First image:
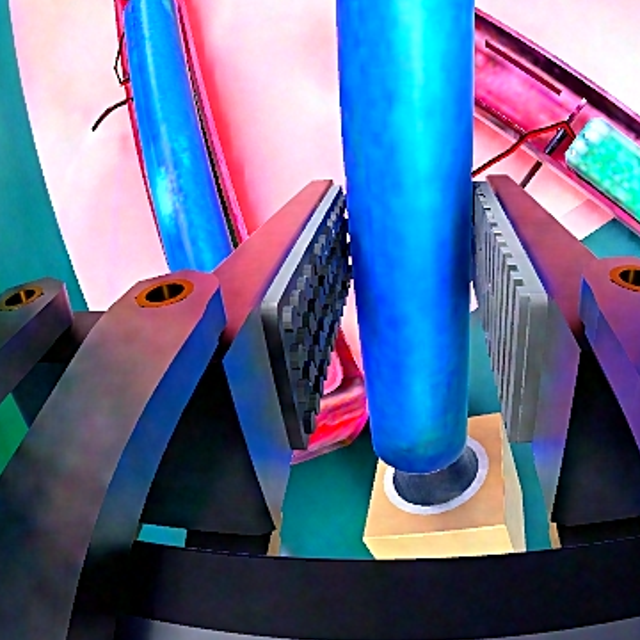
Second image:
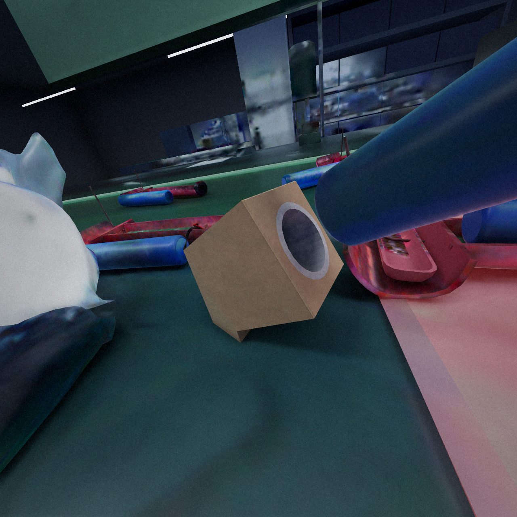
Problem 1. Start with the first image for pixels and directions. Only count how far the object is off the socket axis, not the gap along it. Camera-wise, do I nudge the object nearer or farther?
farther
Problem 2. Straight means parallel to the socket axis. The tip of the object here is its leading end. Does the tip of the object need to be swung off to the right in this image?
Yes.
